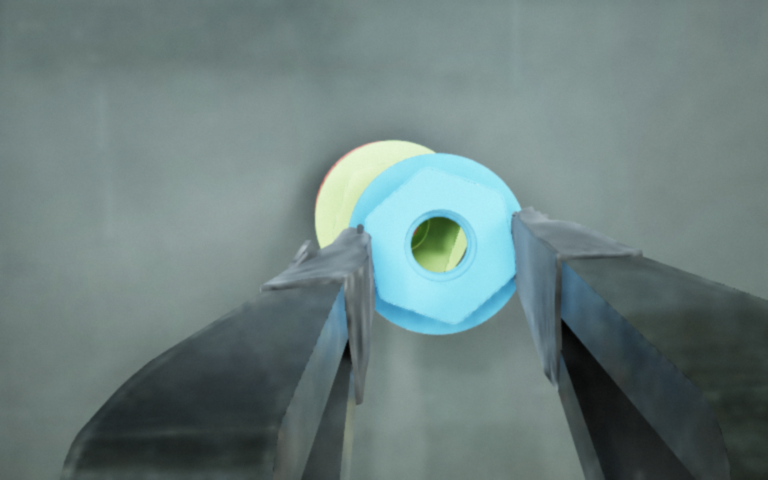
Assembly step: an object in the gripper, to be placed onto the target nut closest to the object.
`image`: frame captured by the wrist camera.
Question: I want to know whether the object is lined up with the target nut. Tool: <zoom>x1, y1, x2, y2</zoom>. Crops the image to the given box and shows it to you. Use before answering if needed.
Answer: <zoom>260, 80, 580, 400</zoom>
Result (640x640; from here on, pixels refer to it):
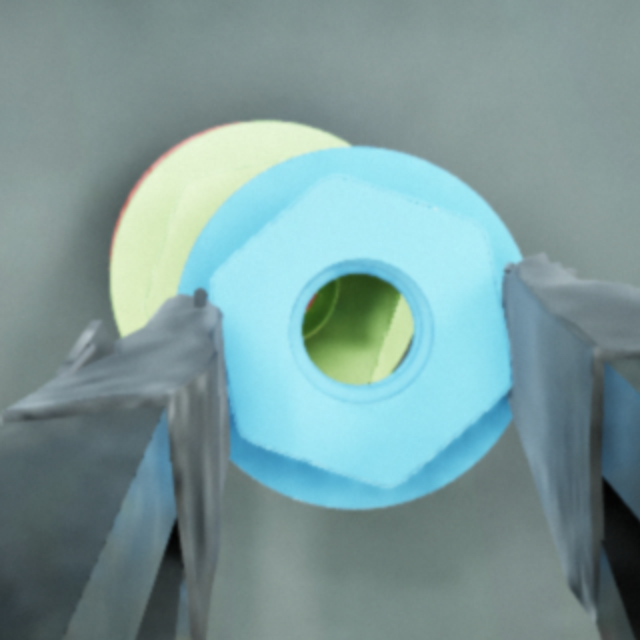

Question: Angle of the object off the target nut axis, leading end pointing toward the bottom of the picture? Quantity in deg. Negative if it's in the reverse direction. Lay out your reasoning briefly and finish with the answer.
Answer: Leading end at (353, 328)
10 mm back along its center line: (359, 330)
If it were straight, that would be at (368, 336)
The difference has a component of 5.5 px toward the top of the picture
At about 11.21 px/mm, that's 5.5 / 11.21 = 0.5 mm
Its rear end leans asin(0.5 / 10) = 3° that way, so its leading end points toward the bottom of the picture
=> +3

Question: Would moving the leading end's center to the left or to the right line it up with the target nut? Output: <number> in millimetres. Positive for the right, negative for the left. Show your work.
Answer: Leading end at (353, 328), target nut at (277, 284)
Gap along the axis ≈ 11.6 mm
Pushed straight on, it lands at (339, 319)
Its miss has a component of 62.1 px to the right
Scale that way ≈ 9.78 px/mm
Offset = 62.1 / 9.78 = 6.3 mm
=> -6.3

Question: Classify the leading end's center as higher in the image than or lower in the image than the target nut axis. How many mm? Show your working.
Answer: Leading end at (353, 328), target nut at (277, 284)
Gap along the axis ≈ 11.6 mm
Pushed straight on, it lands at (339, 319)
Its miss has a component of 35.5 px toward the bottom of the picture
Scale that way ≈ 9.81 px/mm
Offset = 35.5 / 9.81 = 3.6 mm
=> Lower, 3.6 mm
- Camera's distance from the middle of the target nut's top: 16.8 cm
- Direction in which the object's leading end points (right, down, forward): [0.01, -0.02, 1.00]
